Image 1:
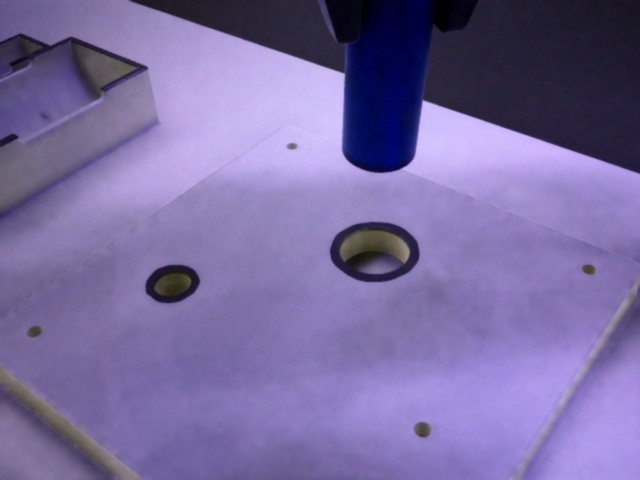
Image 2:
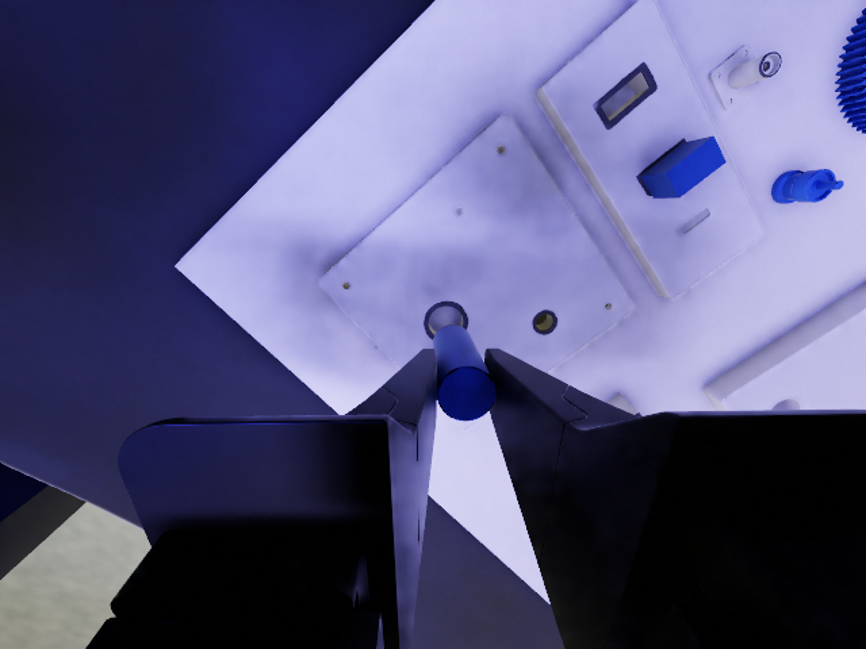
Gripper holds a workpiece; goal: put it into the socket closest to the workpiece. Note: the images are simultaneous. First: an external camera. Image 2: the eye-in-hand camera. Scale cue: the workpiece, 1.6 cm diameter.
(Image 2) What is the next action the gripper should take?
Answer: Tilt the workpiece's back end 6° to the far side, pivoting on its leading end. Shift the workpiece 1.6 mm to the far side. Then push it straight in.
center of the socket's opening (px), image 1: (374, 250)
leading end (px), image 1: (378, 149)
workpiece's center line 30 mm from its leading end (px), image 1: (389, 25)
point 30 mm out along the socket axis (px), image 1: (376, 147)
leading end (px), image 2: (452, 343)
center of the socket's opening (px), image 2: (446, 323)
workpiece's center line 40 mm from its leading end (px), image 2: (462, 380)
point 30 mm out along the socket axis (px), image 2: (451, 346)
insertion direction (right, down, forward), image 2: [-0.04, -0.33, 0.94]
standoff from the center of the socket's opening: 30.4 mm
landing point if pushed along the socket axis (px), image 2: (446, 319)
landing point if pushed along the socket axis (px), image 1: (376, 254)

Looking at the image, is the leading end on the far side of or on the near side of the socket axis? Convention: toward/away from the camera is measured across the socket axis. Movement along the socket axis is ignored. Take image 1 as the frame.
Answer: near side

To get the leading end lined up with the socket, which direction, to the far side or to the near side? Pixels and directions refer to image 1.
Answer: far side
